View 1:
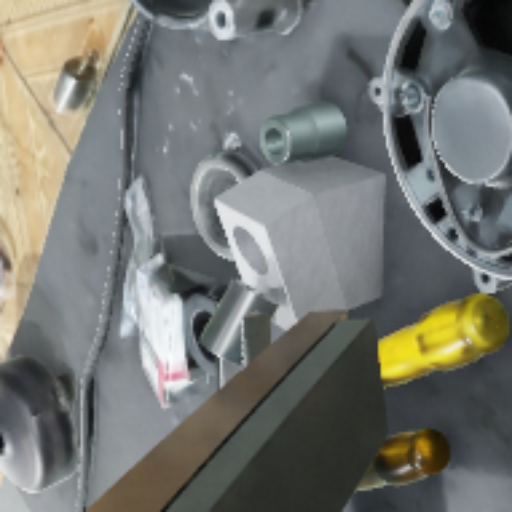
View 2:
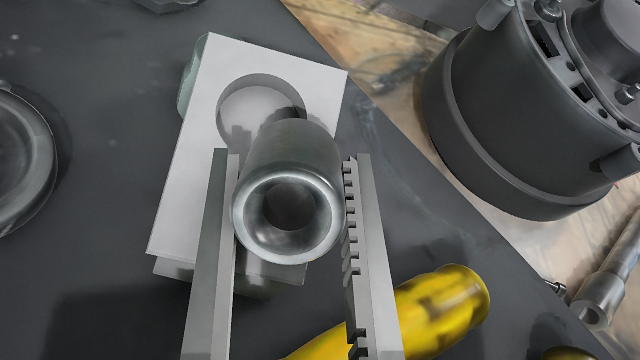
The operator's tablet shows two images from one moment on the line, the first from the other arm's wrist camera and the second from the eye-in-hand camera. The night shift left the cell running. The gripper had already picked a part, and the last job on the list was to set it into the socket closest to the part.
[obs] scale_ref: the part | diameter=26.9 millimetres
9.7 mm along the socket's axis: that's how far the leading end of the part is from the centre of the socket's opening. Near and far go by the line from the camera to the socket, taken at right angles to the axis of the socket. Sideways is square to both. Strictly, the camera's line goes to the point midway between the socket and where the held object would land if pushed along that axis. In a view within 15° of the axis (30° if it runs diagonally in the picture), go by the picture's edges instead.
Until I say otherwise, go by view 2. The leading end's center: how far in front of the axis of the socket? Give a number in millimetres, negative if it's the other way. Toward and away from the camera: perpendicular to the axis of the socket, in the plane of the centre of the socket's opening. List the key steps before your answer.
View 2: leading end at (294, 162), socket at (262, 116)
View 1: leading end at (256, 291), socket at (250, 250)
Let g be the gap along the axis, d the offset away from view 2's camera, and s the offset to the right in view 2
s ≈ 14.7 mm
In view 2 it looks -10.3 mm out along the axis: 0.32 g + 0.94 d - 0.14 s = -10.3
In view 1 it looks 8.3 mm out along the axis: 0.94 g - 0.24 d - 0.25 s = 8.3
Solving: g = 9.7 mm, d = -12.1 mm
=> 12.1
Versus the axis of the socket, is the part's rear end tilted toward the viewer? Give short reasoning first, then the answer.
Leading end at (294, 162)
30 mm back along its center line: (288, 208)
If it were straight, that would be at (313, 134)
The difference has a component of 71.4 px toward the viewer
At about 4.11 px/mm, that's 71.4 / 4.11 = 17.4 mm
Its rear end leans asin(17.4 / 30) = 35° that way, so its leading end points away from the viewer
=> yes
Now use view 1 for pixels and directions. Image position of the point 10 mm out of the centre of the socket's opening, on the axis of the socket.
(234, 261)
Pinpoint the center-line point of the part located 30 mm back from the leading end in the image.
(226, 345)
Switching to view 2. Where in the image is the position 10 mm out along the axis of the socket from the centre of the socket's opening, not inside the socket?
(264, 106)
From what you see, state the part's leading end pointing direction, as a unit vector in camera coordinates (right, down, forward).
[0.00, -0.40, 0.92]
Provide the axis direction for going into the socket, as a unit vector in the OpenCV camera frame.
[-0.20, 0.18, 0.96]
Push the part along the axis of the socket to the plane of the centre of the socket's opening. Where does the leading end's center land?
(290, 168)
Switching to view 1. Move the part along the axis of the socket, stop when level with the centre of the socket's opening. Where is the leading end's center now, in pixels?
(271, 281)
